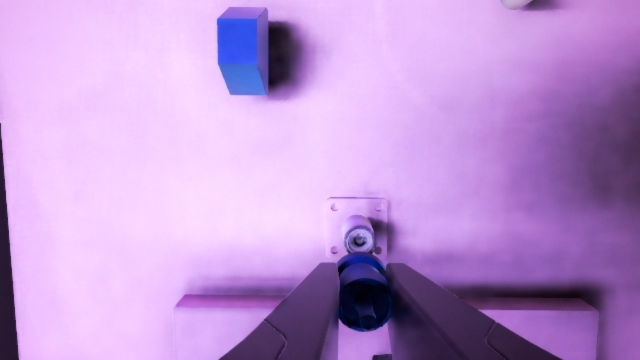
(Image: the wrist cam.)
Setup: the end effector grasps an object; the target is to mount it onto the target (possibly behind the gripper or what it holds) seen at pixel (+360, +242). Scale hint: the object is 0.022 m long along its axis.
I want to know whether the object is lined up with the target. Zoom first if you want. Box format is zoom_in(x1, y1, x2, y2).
zoom_in(280, 210, 420, 350)
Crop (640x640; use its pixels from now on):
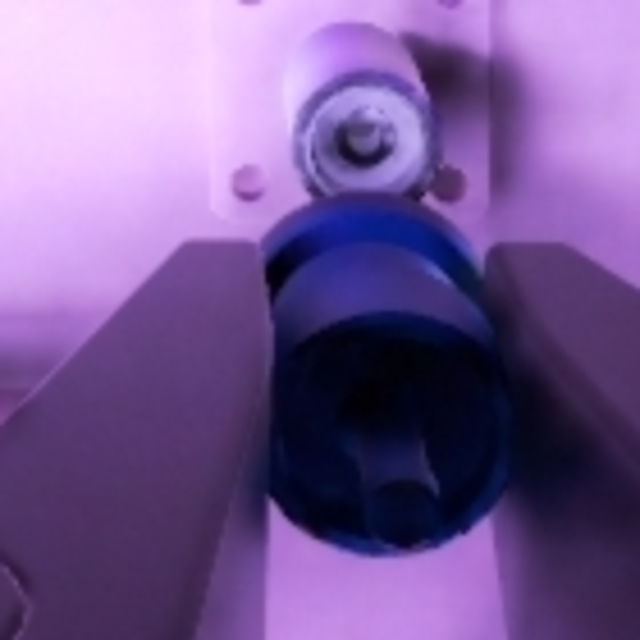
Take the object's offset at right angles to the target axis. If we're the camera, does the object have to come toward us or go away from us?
toward us
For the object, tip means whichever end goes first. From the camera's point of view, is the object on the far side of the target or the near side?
The far side
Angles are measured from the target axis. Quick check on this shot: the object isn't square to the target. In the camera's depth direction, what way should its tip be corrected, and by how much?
Away from the camera, 5.7°
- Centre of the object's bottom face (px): (361, 307)
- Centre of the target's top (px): (368, 147)
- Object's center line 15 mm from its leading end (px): (388, 442)
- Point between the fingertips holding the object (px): (343, 338)
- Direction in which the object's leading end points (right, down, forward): [0.00, -0.21, 0.98]
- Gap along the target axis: 2.5 mm
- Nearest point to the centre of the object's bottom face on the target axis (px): (371, 159)
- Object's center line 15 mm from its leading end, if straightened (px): (383, 412)
